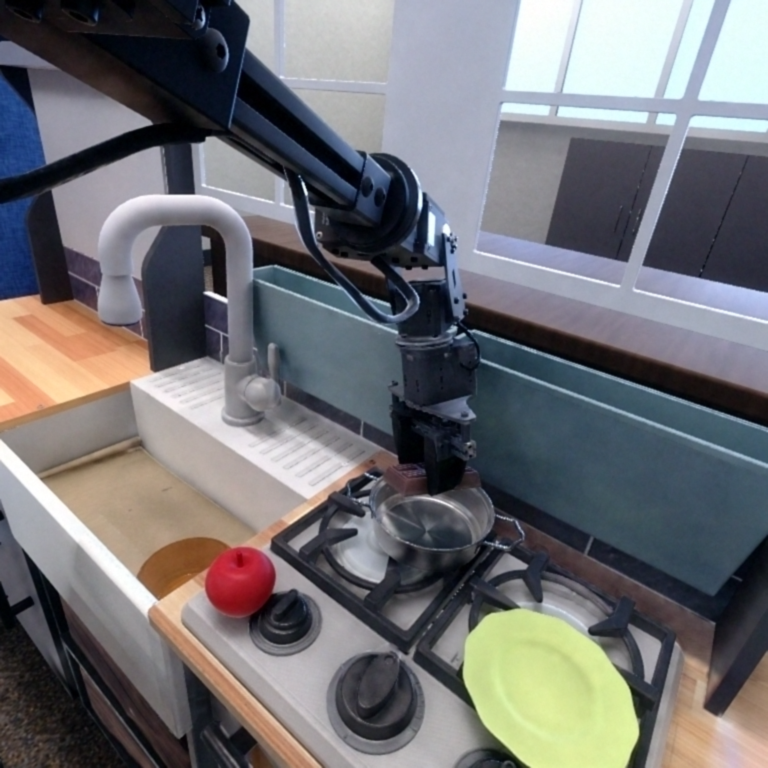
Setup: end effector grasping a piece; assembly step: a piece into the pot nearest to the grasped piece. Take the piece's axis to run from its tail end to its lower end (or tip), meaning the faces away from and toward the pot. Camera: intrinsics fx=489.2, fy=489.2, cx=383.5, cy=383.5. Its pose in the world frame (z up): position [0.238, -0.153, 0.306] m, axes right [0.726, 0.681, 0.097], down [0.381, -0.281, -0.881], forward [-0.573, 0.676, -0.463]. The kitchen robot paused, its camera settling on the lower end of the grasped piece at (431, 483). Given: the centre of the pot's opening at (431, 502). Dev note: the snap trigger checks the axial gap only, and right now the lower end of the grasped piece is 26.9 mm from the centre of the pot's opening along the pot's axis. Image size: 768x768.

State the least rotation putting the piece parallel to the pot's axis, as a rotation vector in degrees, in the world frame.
[12, 11, 0]
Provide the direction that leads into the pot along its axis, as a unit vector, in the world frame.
[0.00, 0.00, -1.00]
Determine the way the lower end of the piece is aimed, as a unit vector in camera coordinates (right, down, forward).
[-0.10, 0.98, 0.19]
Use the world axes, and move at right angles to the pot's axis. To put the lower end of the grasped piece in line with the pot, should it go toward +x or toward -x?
-x
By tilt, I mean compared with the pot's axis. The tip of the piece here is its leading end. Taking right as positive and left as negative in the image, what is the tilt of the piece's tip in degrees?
3°
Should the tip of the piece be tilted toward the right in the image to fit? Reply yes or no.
no
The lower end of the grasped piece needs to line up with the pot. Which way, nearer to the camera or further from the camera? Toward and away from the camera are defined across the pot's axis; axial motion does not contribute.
Further
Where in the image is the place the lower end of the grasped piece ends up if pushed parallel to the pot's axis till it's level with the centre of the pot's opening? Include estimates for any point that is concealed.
(426, 510)
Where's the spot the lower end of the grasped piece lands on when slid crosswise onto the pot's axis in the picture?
(436, 475)
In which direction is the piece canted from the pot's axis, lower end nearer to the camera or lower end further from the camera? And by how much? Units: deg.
Nearer, 16°
